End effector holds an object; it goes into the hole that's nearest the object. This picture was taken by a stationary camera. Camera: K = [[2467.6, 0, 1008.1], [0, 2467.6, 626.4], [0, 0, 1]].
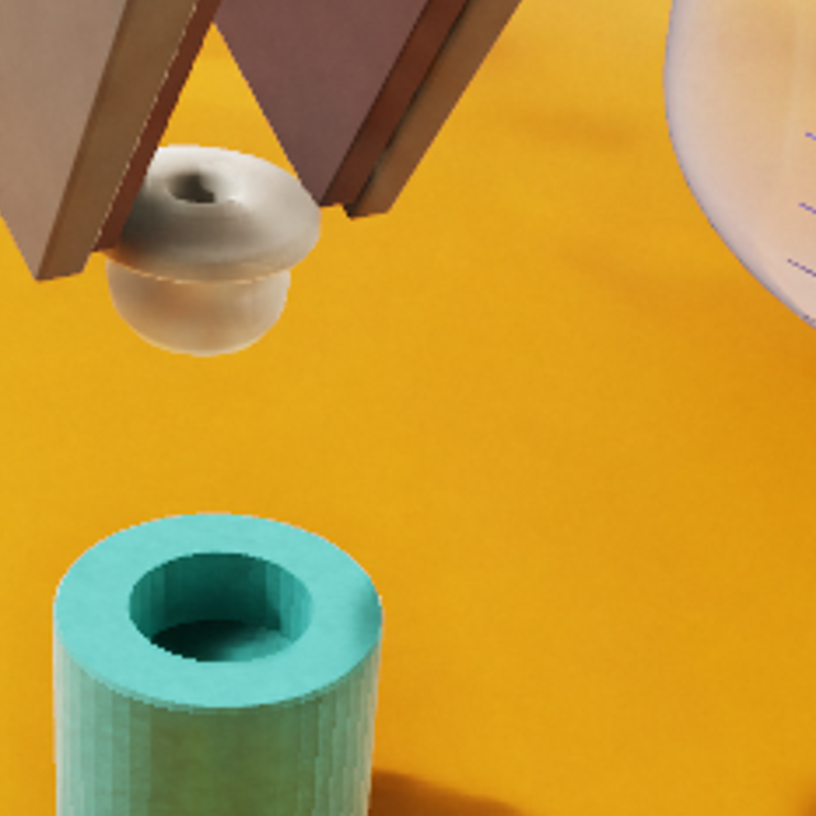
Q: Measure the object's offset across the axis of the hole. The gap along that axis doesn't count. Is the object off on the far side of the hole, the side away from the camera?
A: Yes
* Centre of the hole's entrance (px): (221, 605)
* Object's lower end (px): (197, 320)
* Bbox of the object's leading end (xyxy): [114, 280, 279, 362]
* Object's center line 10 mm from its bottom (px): (200, 203)
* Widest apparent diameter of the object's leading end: 166 px
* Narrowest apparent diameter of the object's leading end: 82 px
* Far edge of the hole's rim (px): (223, 551)
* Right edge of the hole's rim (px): (314, 608)
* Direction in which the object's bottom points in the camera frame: [-0.21, 0.79, 0.58]
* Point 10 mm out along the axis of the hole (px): (225, 503)
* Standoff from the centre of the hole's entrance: 22 mm
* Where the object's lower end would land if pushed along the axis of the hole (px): (192, 546)
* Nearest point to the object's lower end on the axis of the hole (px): (229, 378)
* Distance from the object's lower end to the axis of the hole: 8 mm
